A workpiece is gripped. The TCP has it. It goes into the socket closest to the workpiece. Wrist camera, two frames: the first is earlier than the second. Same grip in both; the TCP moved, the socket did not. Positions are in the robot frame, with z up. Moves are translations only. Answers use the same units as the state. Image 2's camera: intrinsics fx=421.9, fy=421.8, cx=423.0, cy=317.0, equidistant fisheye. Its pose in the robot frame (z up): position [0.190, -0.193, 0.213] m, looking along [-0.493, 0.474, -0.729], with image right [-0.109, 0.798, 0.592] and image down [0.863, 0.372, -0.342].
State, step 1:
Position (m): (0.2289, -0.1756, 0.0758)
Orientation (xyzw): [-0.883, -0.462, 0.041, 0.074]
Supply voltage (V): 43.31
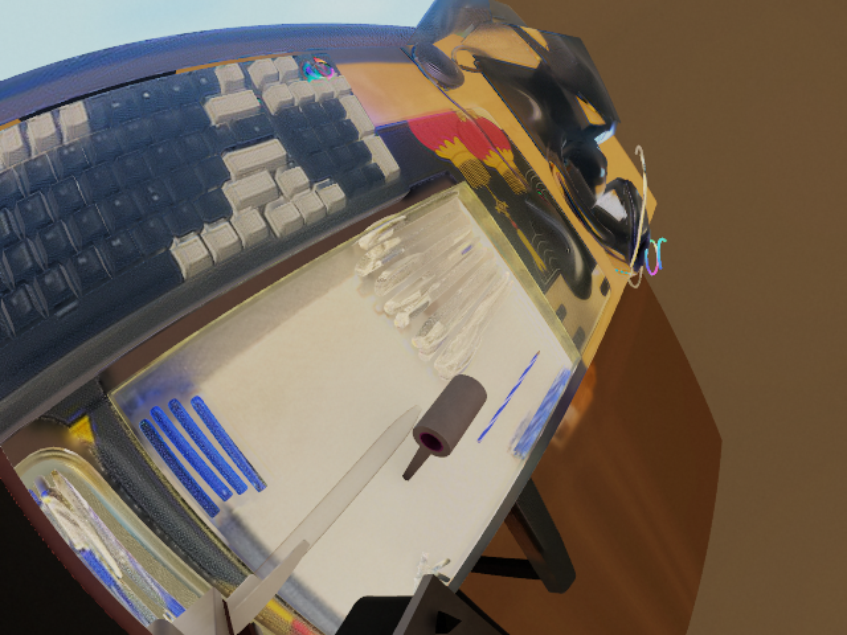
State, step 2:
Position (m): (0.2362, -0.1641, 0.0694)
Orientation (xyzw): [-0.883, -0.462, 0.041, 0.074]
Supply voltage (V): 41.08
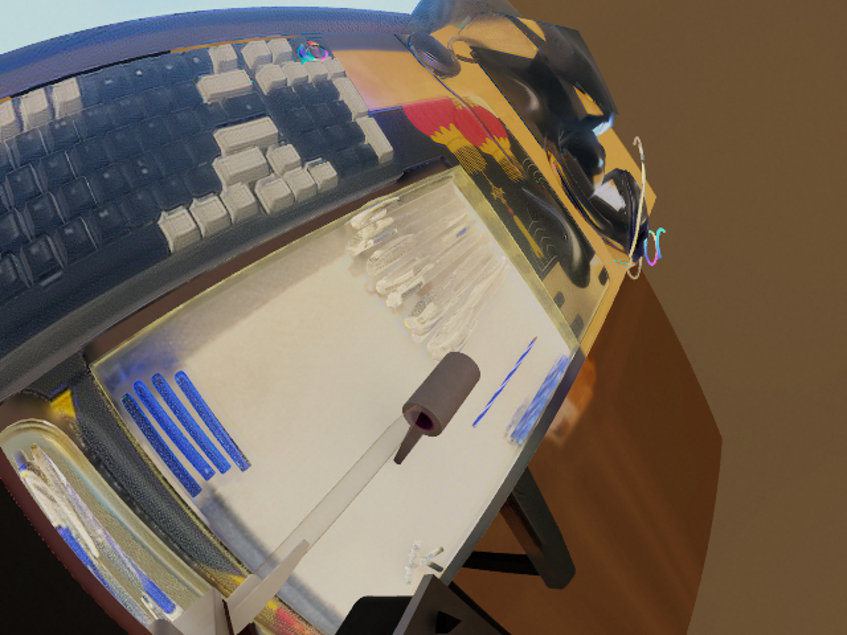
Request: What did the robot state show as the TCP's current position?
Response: (0.2362, -0.1641, 0.0694)
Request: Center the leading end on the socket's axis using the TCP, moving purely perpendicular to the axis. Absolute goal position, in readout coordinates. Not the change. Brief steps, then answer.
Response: Now at (0.2362, -0.1641, 0.0694)
Move by (0.0042, 0.0066, -0.0075)
x: 0.2362 + 0.0042 = 0.2404
y: -0.1641 + 0.0066 = -0.1575
z: 0.0694 - 0.0075 = 0.0619
So: (0.2404, -0.1575, 0.0619)
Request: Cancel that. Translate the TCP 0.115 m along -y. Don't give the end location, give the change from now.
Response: (0.0000, -0.1150, 0.0000)
